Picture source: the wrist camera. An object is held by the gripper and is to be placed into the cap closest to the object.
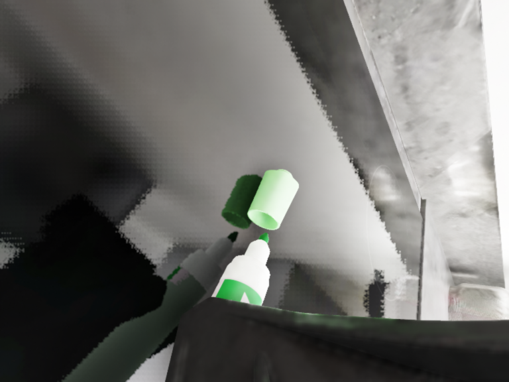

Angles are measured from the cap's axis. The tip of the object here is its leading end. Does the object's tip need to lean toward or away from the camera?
It needs to lean toward the camera.
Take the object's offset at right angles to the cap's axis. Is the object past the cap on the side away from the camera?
Yes
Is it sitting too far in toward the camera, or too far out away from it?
Too far out away from it
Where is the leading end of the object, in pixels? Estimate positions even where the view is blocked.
[266, 233]
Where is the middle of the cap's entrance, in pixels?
[263, 220]
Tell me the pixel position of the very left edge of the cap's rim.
[248, 213]
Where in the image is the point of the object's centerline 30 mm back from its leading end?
[240, 293]
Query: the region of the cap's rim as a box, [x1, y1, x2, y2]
[248, 210, 277, 229]
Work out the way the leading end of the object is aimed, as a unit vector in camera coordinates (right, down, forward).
[0.35, -0.59, 0.73]
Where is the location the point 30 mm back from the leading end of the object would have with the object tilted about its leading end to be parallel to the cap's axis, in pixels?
[237, 299]
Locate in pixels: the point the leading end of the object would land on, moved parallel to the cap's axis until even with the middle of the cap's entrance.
[269, 226]
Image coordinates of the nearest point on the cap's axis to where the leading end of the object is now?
[259, 227]
